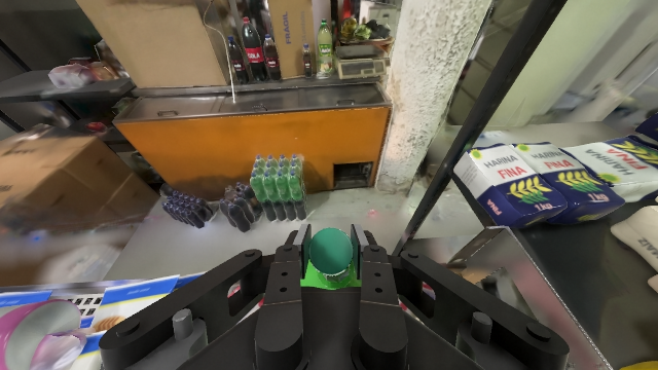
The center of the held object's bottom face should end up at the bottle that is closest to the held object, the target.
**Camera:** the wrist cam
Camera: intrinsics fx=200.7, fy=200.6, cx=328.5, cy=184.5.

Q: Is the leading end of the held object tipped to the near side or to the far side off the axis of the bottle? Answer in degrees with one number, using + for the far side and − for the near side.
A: 17

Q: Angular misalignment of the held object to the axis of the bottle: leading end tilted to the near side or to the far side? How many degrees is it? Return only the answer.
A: far side, 17°

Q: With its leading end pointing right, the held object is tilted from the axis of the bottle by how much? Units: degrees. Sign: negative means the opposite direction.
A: -1

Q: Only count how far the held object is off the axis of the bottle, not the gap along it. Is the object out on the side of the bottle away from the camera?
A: No
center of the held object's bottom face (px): [330, 252]
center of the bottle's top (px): [335, 261]
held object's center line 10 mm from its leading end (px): [330, 251]
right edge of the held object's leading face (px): [352, 252]
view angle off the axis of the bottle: 22°
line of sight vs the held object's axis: 6°
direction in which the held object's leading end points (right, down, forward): [0.01, 0.43, 0.91]
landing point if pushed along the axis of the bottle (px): [331, 264]
